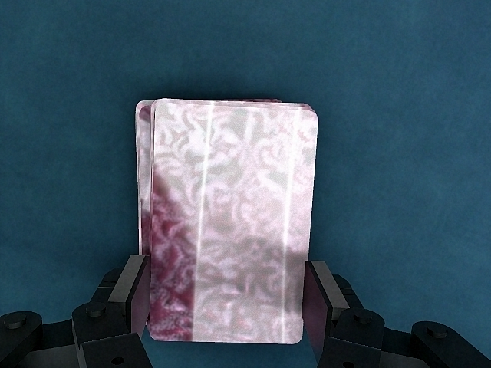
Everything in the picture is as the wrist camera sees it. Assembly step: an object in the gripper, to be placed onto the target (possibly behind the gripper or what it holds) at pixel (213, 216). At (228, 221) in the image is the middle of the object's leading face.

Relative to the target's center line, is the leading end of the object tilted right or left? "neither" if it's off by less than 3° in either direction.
Right
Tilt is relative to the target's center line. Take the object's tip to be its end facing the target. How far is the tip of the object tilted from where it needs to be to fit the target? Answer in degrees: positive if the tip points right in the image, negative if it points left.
+7°
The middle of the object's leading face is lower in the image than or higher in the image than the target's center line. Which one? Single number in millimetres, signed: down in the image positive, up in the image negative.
-1
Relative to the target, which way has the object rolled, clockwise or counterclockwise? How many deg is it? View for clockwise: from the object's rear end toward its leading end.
1° clockwise
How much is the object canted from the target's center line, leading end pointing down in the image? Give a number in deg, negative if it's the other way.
0
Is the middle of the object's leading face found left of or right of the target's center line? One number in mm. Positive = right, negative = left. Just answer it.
4
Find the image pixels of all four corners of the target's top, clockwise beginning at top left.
(134, 99), (289, 102), (283, 319), (139, 328)
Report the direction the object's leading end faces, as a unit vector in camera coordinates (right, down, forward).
[-0.05, -0.14, 0.99]
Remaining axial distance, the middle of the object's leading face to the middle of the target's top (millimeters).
Hard to tell from nearly end-on: roughly 0 to 17 mm. A look from the side would help.
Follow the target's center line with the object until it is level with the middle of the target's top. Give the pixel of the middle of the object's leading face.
(224, 214)
